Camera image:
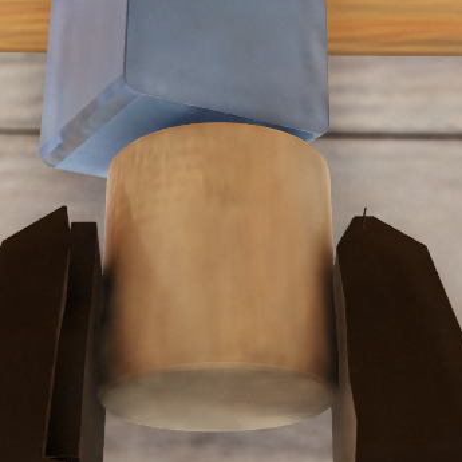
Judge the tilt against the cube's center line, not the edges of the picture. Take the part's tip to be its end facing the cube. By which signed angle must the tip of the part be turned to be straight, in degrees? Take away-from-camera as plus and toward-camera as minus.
-5°
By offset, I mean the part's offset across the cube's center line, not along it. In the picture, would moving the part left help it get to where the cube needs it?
Yes
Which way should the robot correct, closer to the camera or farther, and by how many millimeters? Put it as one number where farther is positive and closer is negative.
+4 mm
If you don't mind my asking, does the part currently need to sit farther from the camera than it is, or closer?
farther
